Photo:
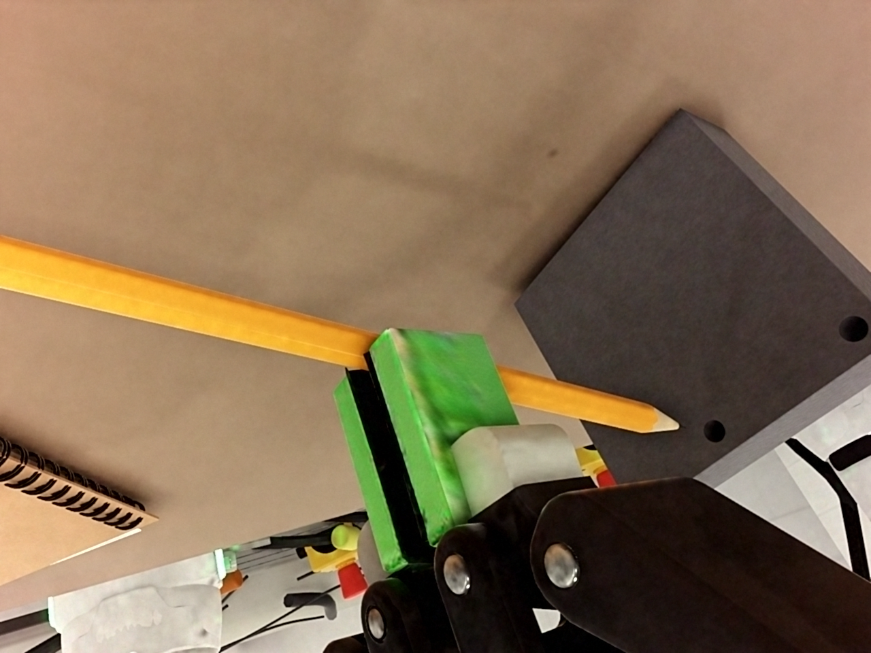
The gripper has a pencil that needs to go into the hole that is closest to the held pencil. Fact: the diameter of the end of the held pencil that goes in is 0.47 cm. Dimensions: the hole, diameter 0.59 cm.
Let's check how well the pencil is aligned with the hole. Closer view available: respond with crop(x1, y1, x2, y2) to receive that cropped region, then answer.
crop(580, 360, 740, 520)
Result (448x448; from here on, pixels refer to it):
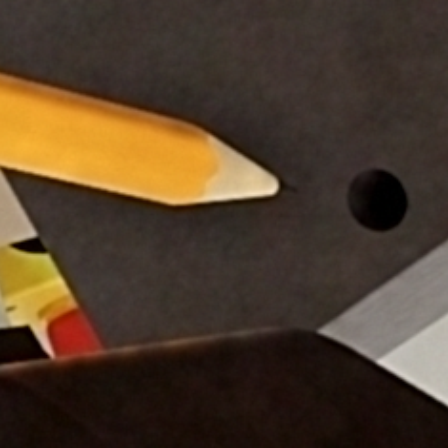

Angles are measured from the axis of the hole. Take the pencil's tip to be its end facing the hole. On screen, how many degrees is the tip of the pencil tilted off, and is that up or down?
11.1°, down

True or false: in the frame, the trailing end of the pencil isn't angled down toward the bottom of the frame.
True

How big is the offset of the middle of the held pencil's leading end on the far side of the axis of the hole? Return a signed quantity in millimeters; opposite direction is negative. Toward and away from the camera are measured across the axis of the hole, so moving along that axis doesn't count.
+3.6

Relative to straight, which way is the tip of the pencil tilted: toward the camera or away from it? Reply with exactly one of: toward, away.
toward

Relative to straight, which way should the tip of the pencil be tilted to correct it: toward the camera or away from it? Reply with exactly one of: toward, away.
away

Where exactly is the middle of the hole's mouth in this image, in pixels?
(376, 200)

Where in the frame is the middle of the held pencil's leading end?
(297, 191)

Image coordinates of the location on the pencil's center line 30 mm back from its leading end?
(71, 136)

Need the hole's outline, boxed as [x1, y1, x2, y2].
[347, 168, 407, 231]

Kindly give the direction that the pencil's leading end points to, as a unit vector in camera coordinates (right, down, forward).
[0.84, 0.24, 0.49]

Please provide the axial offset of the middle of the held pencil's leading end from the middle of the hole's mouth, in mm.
7.3 mm

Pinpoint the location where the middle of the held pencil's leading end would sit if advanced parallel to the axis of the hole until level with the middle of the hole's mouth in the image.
(339, 189)

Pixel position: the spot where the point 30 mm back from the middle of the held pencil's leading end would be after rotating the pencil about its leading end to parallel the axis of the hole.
(99, 203)
